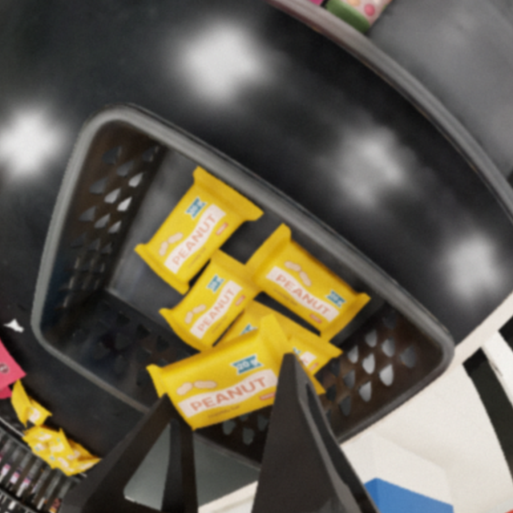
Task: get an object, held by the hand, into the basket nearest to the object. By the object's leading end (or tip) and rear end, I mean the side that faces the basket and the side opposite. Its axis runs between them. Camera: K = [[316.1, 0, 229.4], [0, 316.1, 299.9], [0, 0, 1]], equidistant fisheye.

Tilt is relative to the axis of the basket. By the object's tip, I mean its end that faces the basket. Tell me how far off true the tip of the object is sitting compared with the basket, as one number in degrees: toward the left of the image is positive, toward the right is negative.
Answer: -5°
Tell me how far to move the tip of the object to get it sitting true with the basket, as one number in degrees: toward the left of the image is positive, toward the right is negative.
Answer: 5°
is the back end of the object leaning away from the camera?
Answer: no
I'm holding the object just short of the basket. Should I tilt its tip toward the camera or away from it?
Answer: Toward the camera.
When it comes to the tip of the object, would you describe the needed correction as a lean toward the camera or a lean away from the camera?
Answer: Toward
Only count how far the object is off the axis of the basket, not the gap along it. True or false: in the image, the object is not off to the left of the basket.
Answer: True
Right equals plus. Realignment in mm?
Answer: -9.7 mm
